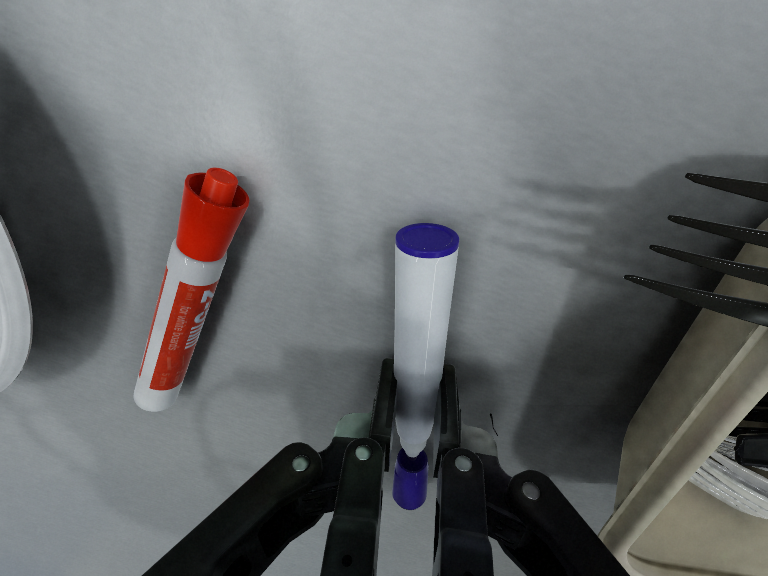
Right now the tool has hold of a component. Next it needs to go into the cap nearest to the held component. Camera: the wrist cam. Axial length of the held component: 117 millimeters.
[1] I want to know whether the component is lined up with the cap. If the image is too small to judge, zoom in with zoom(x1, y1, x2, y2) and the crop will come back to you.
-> zoom(370, 390, 470, 490)
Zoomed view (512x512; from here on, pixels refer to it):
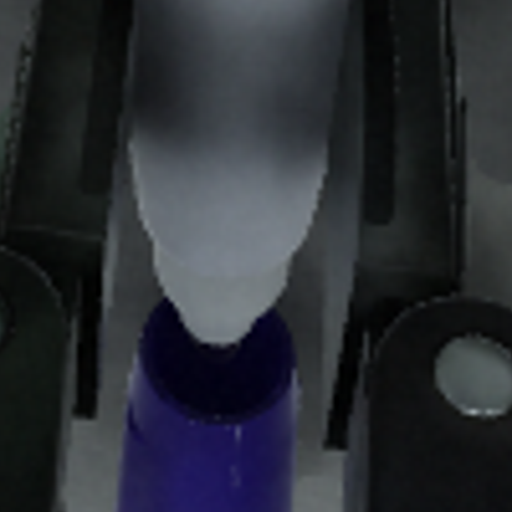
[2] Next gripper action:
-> It's lined up and straight, so guide it straight in.
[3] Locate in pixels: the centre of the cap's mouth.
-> [217, 350]
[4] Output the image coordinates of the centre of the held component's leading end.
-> [219, 349]
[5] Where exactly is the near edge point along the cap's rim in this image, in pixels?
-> [211, 414]
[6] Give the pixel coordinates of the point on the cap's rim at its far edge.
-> [222, 290]
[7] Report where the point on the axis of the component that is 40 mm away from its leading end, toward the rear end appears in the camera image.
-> [239, 74]
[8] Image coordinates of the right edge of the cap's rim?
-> [285, 360]
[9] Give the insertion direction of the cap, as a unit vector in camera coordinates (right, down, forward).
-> [-0.01, 0.84, 0.55]
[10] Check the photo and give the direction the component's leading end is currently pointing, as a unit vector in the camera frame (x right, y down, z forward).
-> [0.00, 0.82, 0.58]
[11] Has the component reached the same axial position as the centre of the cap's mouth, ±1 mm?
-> yes
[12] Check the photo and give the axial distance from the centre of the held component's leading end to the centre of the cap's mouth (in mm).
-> 0.2 mm
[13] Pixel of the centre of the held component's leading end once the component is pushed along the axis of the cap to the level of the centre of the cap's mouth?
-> [219, 350]
